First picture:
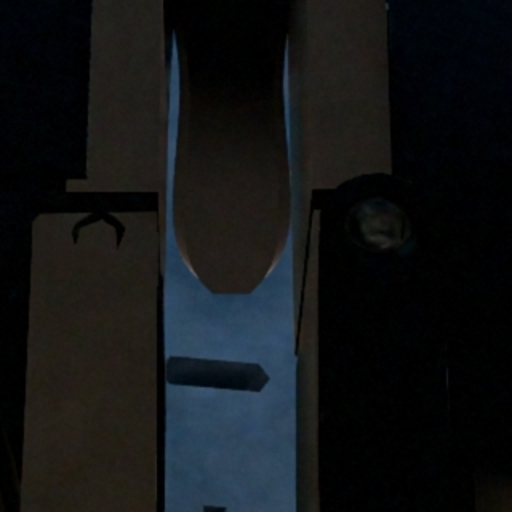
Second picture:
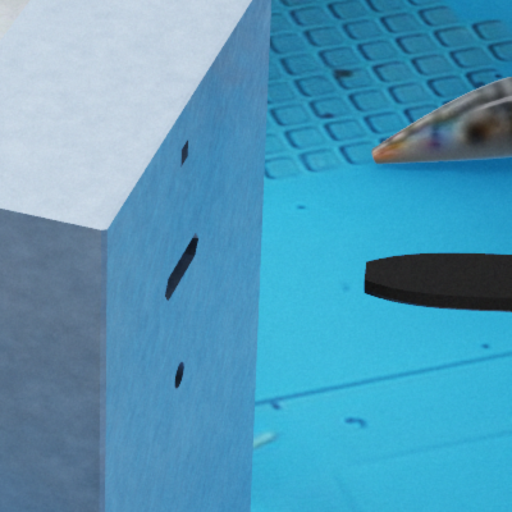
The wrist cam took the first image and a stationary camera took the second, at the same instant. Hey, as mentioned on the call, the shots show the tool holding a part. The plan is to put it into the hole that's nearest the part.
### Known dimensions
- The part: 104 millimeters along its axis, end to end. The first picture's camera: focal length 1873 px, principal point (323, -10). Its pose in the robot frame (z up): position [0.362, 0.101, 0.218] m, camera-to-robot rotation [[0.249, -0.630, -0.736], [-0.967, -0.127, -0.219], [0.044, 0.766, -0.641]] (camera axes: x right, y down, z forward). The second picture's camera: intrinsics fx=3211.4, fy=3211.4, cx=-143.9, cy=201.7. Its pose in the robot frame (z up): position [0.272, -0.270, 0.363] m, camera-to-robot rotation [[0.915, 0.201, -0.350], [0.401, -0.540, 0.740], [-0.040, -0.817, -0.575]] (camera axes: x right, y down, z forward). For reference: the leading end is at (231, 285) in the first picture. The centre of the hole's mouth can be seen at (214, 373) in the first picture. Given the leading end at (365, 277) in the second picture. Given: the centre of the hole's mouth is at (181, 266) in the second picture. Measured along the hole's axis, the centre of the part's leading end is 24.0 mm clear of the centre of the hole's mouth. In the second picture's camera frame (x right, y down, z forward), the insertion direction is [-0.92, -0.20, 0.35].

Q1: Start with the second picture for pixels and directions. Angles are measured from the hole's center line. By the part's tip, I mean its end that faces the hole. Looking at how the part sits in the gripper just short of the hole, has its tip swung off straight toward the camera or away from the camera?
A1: Its tip has swung 8° toward the camera.
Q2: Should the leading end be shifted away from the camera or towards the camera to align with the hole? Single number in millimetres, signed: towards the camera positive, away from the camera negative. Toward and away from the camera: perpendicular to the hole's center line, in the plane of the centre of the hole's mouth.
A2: 1.2
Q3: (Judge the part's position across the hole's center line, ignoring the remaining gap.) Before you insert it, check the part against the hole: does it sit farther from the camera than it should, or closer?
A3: Farther
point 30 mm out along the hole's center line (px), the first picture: (271, 241)
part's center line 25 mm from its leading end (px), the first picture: (232, 165)
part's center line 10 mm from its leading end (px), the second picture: (442, 280)
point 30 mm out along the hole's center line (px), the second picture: (401, 314)
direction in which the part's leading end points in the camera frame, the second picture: [-0.98, -0.04, 0.22]
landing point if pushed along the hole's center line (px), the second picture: (190, 239)
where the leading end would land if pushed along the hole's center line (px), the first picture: (188, 388)
